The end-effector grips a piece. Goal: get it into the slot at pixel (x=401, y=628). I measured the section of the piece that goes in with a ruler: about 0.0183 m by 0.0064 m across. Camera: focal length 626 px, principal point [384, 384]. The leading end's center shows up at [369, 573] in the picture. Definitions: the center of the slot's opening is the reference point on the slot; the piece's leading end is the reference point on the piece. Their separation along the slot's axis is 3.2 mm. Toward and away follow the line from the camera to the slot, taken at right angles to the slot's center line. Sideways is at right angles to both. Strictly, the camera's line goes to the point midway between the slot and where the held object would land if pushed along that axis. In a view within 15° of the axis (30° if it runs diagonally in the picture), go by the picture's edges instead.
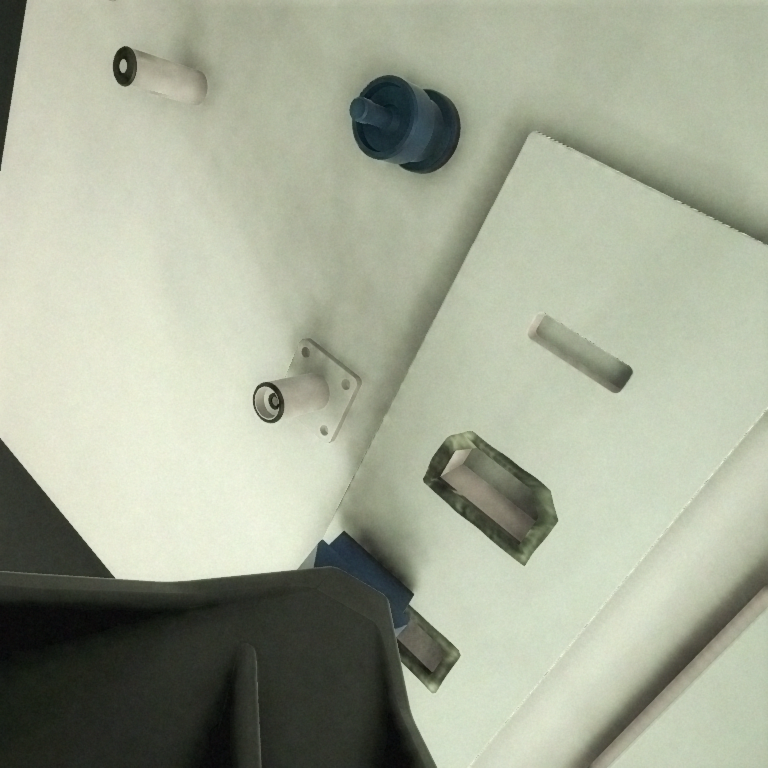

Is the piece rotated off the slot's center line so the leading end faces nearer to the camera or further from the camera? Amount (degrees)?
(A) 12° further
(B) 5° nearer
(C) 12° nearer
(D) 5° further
A

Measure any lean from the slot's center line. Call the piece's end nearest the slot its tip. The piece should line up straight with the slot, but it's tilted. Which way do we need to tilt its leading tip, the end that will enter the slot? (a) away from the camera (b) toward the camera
b

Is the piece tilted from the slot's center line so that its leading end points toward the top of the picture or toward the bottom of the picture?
Up

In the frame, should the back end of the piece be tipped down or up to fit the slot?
up

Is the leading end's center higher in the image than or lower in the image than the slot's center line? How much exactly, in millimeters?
Higher, 12 mm

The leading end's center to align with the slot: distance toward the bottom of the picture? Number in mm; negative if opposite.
12

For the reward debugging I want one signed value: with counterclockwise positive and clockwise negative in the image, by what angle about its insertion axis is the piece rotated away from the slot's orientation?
-7°

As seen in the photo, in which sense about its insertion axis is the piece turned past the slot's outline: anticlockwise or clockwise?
clockwise

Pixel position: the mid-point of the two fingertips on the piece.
[336, 605]

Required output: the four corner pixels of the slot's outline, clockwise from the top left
[373, 582], [447, 652], [430, 676], [359, 607]

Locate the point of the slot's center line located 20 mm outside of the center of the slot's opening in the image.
[340, 683]

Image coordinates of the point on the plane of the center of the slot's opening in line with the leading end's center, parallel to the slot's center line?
[378, 566]
